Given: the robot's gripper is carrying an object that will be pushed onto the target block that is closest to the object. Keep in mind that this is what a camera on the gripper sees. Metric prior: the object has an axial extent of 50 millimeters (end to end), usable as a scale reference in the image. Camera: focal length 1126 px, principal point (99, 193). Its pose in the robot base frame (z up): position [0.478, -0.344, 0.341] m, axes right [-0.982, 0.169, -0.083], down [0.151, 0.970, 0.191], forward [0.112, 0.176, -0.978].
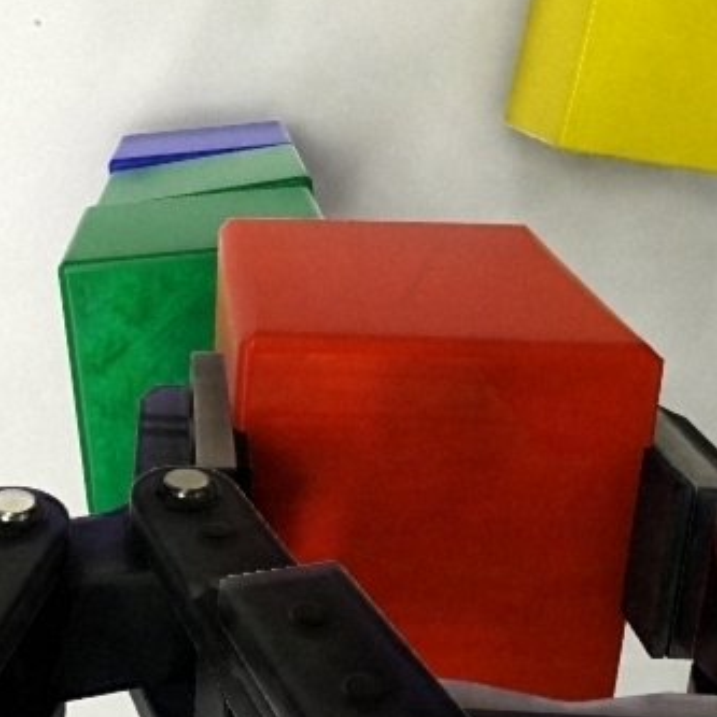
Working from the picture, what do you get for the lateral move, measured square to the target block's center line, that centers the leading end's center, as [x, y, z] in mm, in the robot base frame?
[26.4, 4.4, 0.0]
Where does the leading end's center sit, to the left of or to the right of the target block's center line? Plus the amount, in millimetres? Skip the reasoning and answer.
right, 26.6 mm
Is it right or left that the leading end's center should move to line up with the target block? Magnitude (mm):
left, 26.6 mm
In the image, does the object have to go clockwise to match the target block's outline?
No.
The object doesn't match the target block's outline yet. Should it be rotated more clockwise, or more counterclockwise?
It should be rotated more counterclockwise.
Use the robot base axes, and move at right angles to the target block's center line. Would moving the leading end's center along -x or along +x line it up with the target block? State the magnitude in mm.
+x, 26.4 mm
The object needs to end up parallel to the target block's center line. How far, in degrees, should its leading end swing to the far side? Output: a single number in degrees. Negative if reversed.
5
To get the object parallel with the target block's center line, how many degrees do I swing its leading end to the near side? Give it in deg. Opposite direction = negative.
-5
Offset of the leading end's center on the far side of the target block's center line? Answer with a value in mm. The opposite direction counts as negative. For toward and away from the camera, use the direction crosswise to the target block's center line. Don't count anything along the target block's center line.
-2.5
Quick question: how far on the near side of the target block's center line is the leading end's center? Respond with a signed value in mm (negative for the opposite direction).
2.5
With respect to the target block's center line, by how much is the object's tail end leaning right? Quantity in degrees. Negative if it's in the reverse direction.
0
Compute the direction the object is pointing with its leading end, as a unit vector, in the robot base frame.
[0.01, -0.08, -1.00]
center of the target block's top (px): (209, 386)
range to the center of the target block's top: 20.3 cm
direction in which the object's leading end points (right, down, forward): [0.06, -0.26, 0.96]
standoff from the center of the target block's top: 9.7 mm
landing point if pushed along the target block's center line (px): (356, 342)
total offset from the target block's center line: 26.8 mm
